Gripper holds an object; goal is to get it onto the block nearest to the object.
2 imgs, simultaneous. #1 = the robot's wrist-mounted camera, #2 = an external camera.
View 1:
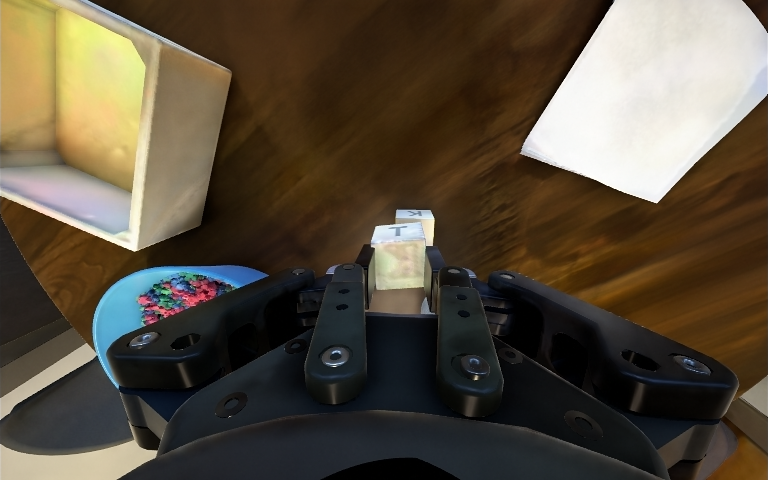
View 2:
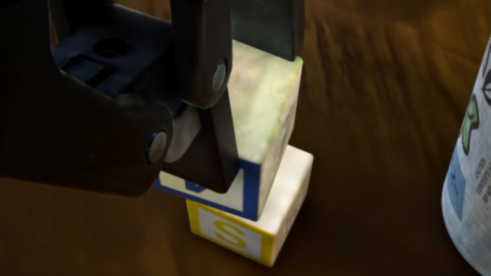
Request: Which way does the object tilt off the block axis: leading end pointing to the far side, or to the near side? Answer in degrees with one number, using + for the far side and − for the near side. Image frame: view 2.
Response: 0
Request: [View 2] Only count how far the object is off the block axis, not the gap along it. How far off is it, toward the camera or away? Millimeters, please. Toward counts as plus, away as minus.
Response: +8.3 mm
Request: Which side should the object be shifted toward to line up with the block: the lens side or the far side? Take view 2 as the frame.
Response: the far side
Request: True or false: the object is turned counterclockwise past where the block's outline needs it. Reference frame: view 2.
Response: True
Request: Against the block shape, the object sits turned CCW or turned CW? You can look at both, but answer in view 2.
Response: CCW
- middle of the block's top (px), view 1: (414,236)
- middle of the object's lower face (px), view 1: (399,245)
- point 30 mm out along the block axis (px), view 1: (416,251)
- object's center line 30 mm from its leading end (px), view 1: (400,264)
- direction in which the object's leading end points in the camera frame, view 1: [0.06, -0.34, 0.94]
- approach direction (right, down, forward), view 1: [0.06, -0.33, 0.94]
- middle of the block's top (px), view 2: (250,174)
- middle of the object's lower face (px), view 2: (222,156)
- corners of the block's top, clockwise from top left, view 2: (227,118), (315,153), (275,236), (183,195)
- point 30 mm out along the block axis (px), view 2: (251,122)
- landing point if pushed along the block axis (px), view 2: (224,200)
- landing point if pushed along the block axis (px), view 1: (400,232)
